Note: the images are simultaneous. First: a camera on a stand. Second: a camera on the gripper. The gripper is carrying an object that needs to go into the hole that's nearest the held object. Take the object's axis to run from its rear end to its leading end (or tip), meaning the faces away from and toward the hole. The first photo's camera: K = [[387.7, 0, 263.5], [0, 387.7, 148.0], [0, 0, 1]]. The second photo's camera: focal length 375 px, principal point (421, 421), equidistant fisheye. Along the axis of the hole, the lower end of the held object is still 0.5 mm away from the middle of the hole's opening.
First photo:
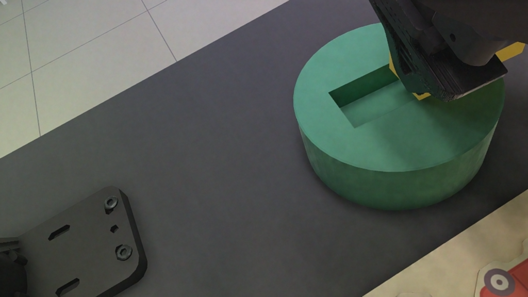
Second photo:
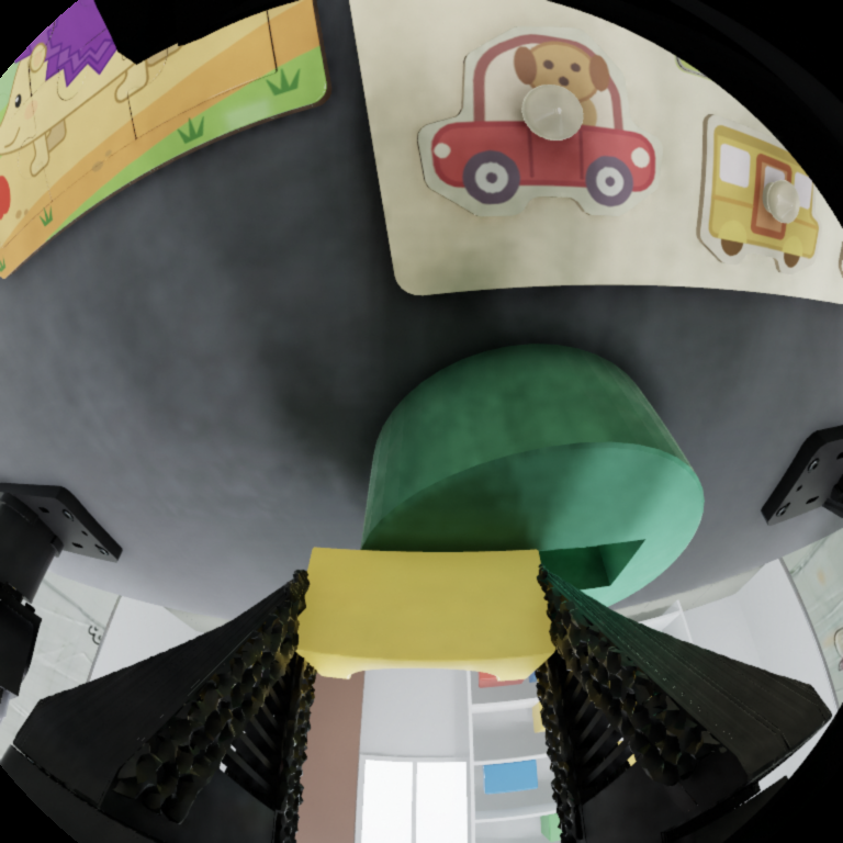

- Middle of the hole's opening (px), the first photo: (390, 85)
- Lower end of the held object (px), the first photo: (452, 61)
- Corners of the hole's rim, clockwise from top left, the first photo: (328, 92), (424, 46), (458, 78), (354, 128)
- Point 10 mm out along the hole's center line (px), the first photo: (391, 72)
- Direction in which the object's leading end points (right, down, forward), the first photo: [0.24, 0.56, 0.79]
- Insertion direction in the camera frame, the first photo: [0.25, 0.56, 0.79]
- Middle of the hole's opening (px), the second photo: (540, 575)
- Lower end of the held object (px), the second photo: (425, 575)
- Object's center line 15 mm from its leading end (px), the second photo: (424, 624)
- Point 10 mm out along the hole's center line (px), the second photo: (545, 605)
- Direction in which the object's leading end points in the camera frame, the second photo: [0.02, -0.63, 0.78]
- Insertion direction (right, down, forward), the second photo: [0.01, -0.63, 0.78]
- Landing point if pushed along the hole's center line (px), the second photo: (425, 573)
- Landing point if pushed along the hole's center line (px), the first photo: (452, 62)

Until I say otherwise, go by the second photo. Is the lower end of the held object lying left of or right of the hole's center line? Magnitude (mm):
33.1 mm left

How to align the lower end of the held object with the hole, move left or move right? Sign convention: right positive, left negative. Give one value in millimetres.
33.1

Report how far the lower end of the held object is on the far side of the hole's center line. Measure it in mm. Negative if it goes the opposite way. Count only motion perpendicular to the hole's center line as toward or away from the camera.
-9.4

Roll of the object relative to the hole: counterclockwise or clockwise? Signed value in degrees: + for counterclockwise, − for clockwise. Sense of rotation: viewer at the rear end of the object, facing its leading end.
-1

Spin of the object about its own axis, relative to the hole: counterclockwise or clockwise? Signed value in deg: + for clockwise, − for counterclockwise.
1

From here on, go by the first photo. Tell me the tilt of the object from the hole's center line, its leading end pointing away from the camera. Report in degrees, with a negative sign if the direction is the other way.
0
